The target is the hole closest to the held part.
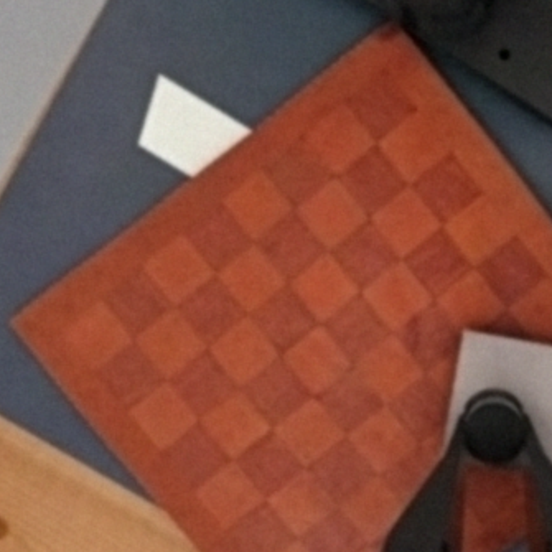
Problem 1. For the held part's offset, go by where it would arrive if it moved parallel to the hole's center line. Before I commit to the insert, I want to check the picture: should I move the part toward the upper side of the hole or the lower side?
Move it toward the upper side in the picture.
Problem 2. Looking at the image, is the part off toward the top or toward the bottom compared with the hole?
It's off toward the bottom of the image.
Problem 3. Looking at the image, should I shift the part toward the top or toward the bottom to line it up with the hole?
Shift it toward the top of the image.
